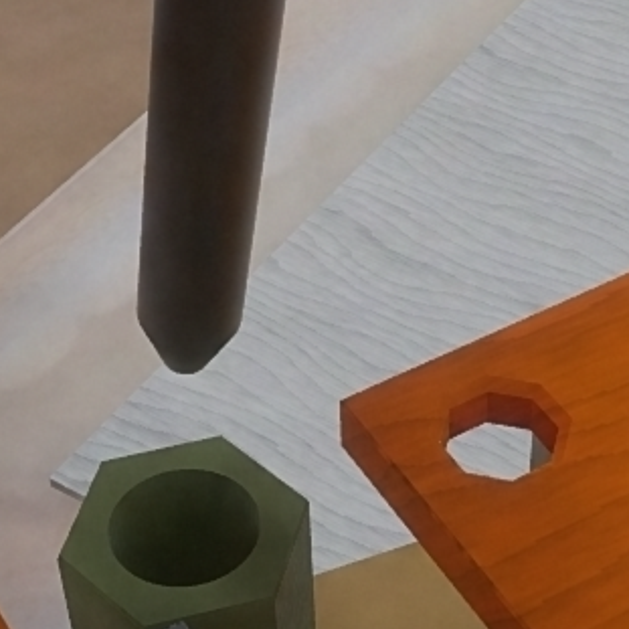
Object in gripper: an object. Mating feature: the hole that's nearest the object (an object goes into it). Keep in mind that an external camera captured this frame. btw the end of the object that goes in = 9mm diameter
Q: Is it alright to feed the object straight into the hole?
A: Not yet. Tilt the object's upper end 6.6° left and 11.3° to the far side, pivoting on its bottom. Shift the object 2 mm left and 7 mm to the near side. Then guide it straight in.

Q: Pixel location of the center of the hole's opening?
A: (184, 526)

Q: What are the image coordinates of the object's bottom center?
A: (185, 356)

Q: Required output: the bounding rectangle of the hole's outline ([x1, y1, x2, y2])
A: [107, 469, 260, 587]

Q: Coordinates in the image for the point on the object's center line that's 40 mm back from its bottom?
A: (216, 38)

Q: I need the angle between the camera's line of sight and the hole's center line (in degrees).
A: 39.9°

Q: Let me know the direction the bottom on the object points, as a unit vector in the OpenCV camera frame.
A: [-0.14, 0.54, 0.83]

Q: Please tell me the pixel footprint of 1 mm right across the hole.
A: 11.1

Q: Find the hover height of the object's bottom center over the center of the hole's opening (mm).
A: 15 mm

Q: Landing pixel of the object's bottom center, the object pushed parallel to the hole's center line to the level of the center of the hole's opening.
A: (197, 468)
